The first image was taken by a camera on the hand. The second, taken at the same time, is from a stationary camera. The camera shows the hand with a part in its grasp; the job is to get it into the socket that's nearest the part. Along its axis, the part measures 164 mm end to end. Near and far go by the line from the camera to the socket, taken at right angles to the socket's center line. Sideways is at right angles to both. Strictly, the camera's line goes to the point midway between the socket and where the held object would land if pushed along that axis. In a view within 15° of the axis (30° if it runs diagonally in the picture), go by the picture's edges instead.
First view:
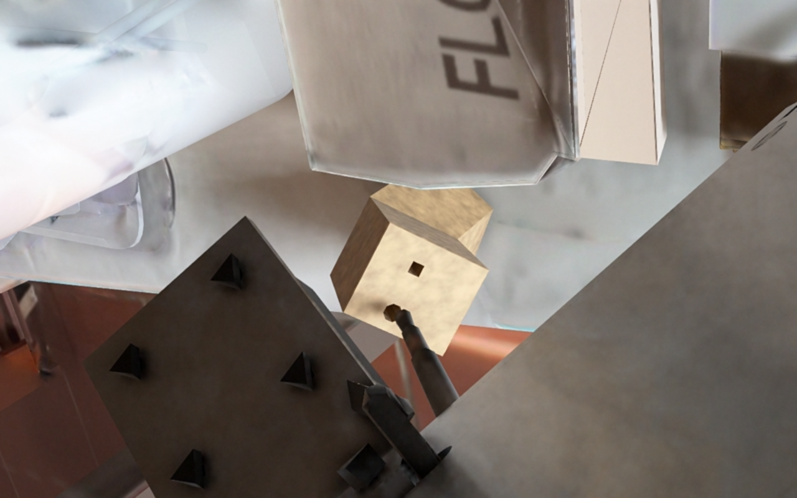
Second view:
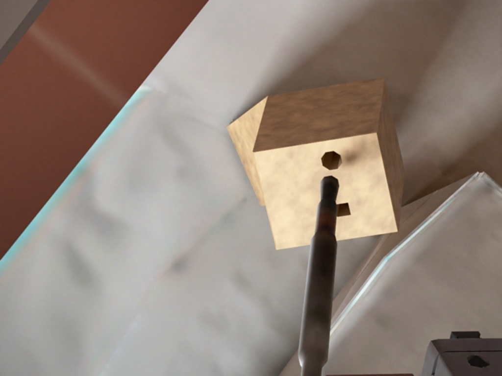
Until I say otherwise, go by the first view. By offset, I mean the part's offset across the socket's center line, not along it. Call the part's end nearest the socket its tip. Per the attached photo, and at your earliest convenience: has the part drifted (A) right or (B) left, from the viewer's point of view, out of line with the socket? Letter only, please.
A

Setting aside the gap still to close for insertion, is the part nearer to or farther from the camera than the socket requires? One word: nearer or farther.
nearer

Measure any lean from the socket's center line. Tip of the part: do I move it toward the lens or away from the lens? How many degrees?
Toward the lens, 2°
